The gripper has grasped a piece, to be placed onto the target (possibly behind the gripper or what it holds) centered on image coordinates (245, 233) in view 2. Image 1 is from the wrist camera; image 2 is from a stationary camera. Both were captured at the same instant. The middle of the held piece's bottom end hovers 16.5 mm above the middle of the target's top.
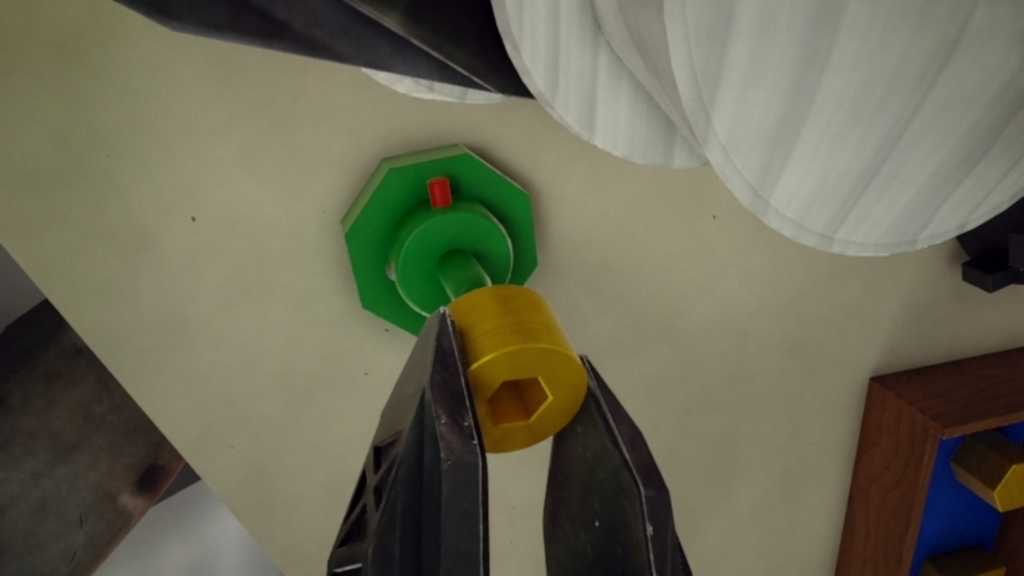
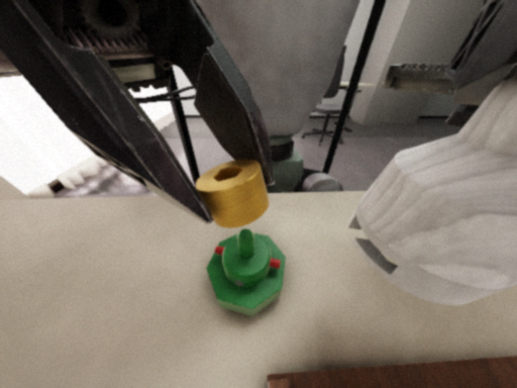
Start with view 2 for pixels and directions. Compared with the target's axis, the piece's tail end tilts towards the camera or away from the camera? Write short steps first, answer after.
Leading end at (240, 206)
10 mm back along its center line: (233, 187)
If it were straight, that would be at (239, 188)
The difference has a component of 1.6 px away from the camera
At about 1.43 px/mm, that's 1.6 / 1.43 = 1.1 mm
Its tail end leans asin(1.1 / 10) = 6° that way, so its leading end points towards the camera
Answer: away

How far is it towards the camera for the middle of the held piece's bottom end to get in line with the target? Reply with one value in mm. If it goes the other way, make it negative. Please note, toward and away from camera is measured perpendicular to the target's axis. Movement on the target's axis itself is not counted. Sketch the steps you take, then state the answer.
View 2: leading end at (240, 206), target at (245, 233)
View 1: leading end at (490, 339), target at (474, 295)
Let g be the gap along the axis, d the offset away from view 2's camera, and s the offset to the right in view 2
s ≈ -1.5 mm
In view 2 it looks 11.6 mm out along the axis: 0.62 g + 0.79 d + 0.01 s = 11.6
In view 1 it looks -1.9 mm across the axis (right is positive): -1.0 d + 0.01 s = -1.9
Solving: g = 16.3 mm, d = 1.9 mm
Answer: 1.9

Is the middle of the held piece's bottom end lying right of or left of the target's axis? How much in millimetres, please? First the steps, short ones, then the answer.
Leading end at (240, 206), target at (245, 233)
Gap along the axis ≈ 16.5 mm
Pushed straight on, it lands at (242, 230)
Its miss has a component of 2.9 px left
Scale that way ≈ 1.99 px/mm
Offset = 2.9 / 1.99 = 1.5 mm
Answer: 1.5 mm left

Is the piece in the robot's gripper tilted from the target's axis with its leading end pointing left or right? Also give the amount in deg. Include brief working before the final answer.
Leading end at (240, 206)
10 mm back along its center line: (233, 187)
If it were straight, that would be at (239, 188)
The difference has a component of 5.8 px left
At about 2.47 px/mm, that's 5.8 / 2.47 = 2.3 mm
Its tail end leans asin(2.3 / 10) = 13° that way, so its leading end points right
Answer: 13 degrees right
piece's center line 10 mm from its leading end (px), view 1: (505, 375)
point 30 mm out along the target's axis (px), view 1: (516, 360)
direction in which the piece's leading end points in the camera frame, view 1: [-0.29, -0.59, 0.75]
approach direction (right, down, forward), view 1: [-0.29, -0.37, 0.89]
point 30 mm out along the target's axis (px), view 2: (242, 183)
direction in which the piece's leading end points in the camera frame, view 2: [0.23, 0.81, 0.53]
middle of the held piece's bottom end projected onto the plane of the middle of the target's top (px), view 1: (470, 305)
